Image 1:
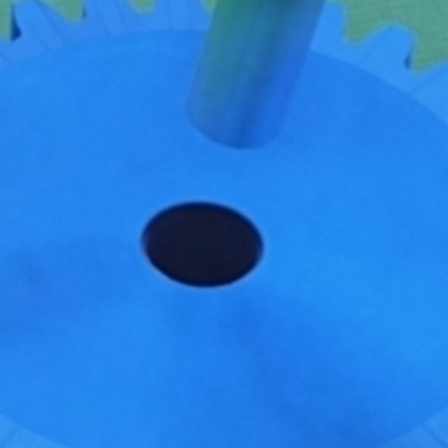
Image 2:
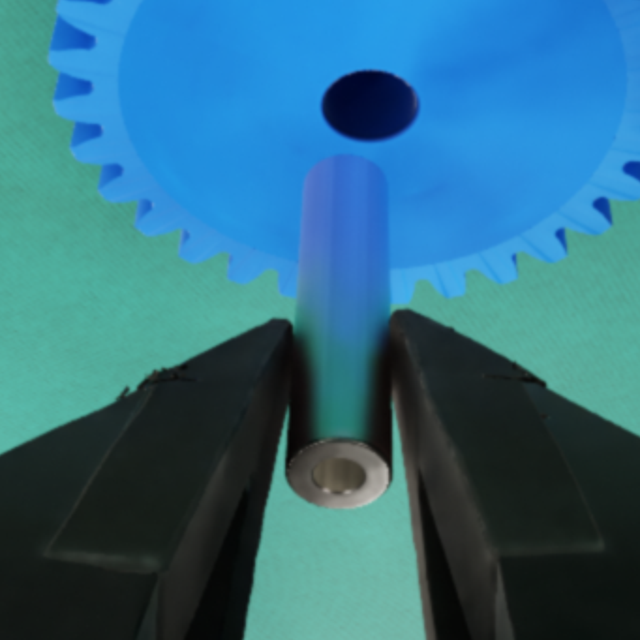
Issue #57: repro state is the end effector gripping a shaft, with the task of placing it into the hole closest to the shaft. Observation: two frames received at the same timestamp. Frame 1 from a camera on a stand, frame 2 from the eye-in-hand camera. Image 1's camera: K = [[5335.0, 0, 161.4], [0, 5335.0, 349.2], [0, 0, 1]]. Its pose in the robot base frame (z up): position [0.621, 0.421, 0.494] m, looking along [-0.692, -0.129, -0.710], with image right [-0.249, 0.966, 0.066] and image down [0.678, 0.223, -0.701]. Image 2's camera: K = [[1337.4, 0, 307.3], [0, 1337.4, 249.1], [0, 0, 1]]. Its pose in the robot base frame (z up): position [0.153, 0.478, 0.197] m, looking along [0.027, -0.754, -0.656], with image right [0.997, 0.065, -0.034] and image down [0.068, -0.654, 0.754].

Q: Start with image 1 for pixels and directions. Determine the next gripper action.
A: Tilt the shaft's tail end 9 degrees left, pivoting on its leading end. Shift the shaft 2.1 mm left and 3.2 mm closer to the camera. Then guide it straight in.
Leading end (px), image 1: [233, 114]
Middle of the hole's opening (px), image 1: [202, 243]
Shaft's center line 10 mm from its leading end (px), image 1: [253, 54]
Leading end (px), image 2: [345, 187]
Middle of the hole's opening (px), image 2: [370, 107]
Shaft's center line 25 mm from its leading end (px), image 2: [342, 305]
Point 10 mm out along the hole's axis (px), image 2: [369, 153]
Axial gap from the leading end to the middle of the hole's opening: 18.6 mm
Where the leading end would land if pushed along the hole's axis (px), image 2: [347, 98]
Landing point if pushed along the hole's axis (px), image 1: [221, 226]
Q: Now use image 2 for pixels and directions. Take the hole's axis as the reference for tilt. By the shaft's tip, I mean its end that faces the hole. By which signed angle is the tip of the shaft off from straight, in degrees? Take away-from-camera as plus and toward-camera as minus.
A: +9°
